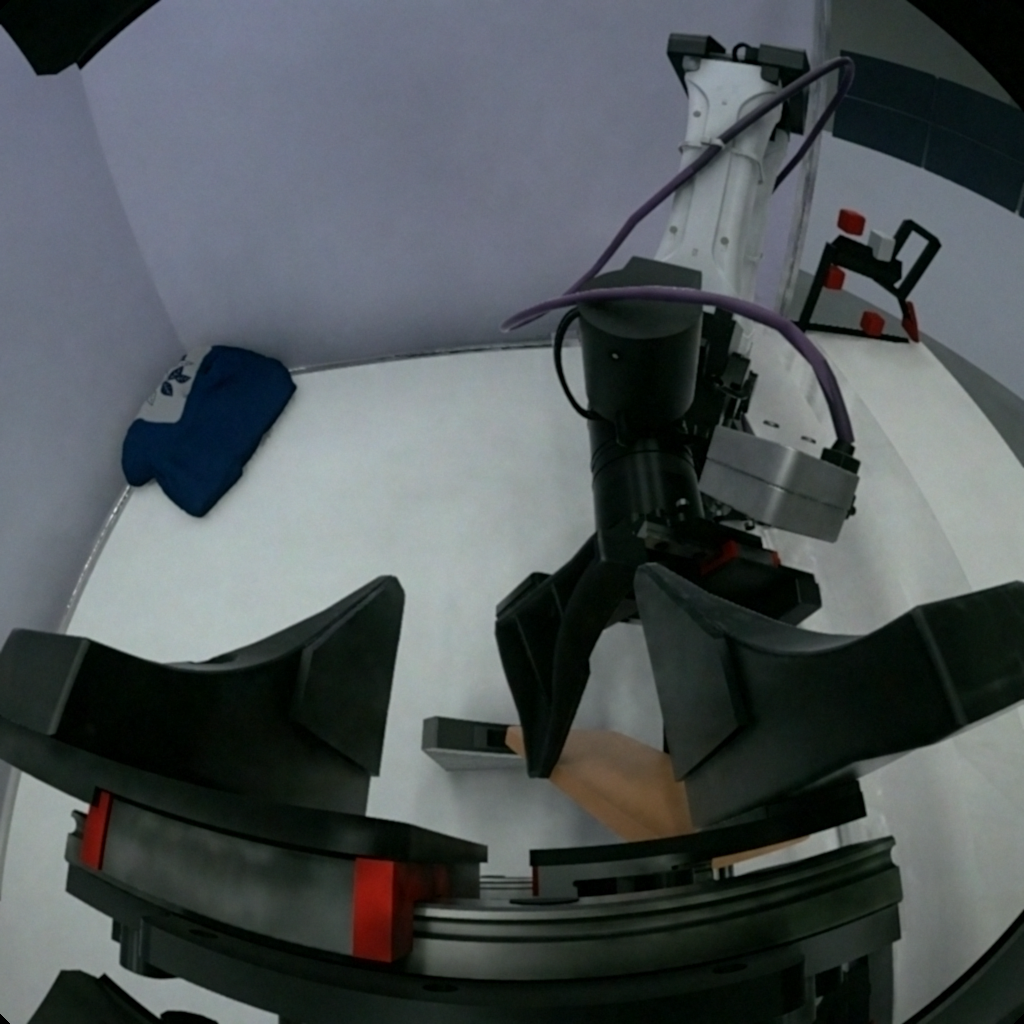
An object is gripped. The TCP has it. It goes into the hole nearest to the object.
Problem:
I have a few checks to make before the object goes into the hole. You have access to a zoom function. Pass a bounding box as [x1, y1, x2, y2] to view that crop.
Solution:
[440, 520, 750, 830]
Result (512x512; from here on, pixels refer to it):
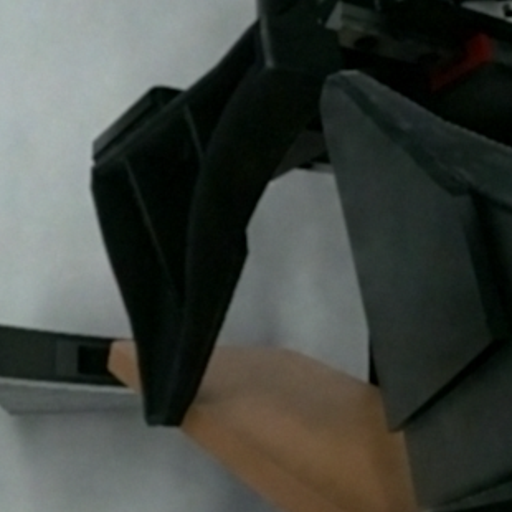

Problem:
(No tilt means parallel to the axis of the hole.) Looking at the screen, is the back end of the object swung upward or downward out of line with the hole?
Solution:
downward

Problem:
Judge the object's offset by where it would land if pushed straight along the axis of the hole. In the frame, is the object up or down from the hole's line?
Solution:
It's up from the line in the frame.

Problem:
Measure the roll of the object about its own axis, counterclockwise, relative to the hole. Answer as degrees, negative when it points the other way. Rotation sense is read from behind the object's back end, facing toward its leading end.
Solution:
1

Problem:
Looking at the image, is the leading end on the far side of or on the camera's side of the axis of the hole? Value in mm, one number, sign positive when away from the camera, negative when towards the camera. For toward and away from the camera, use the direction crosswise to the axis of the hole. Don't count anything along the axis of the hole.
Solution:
-2

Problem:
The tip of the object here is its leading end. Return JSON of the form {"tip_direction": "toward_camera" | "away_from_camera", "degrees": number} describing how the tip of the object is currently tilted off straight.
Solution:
{"tip_direction": "away_from_camera", "degrees": 12}

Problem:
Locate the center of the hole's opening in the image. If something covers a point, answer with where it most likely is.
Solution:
(166, 366)

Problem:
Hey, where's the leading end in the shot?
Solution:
(199, 355)

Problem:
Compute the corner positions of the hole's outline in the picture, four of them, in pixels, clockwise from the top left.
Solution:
(78, 345), (245, 357), (245, 382), (77, 373)

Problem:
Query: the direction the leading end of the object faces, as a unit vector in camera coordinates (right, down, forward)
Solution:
[-0.35, 0.13, 0.93]

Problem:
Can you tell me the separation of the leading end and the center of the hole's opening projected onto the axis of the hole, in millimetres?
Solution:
25 mm

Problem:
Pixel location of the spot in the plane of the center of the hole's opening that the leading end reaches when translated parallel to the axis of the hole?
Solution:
(162, 362)

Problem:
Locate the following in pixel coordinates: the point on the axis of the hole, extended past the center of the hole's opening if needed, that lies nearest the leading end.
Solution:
(204, 359)
